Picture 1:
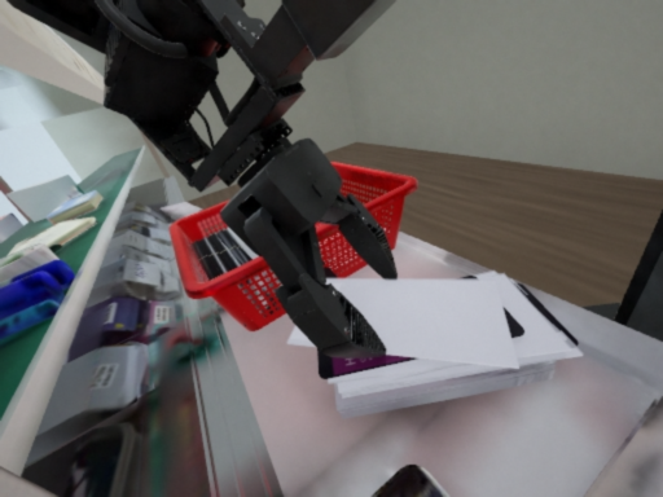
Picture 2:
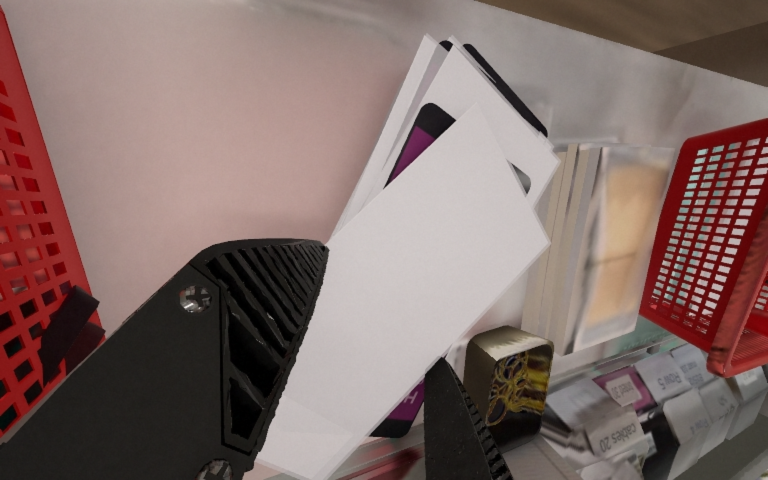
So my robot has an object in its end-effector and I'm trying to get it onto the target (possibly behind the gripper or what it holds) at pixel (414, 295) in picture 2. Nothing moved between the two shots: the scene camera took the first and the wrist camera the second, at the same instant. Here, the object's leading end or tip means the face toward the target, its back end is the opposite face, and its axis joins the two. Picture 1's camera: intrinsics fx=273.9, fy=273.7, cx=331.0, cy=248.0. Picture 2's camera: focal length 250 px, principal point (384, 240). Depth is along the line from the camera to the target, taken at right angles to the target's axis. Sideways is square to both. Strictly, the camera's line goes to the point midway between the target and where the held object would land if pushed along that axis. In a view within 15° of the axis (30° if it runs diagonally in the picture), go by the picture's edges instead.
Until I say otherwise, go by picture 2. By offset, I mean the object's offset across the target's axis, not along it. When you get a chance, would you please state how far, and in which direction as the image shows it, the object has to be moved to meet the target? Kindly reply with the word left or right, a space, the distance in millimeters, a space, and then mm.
right 13 mm
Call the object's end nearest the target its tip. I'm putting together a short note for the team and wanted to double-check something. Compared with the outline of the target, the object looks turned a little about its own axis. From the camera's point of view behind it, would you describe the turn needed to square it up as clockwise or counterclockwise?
Counterclockwise
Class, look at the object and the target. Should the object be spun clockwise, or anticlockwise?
anticlockwise
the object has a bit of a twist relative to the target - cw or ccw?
cw
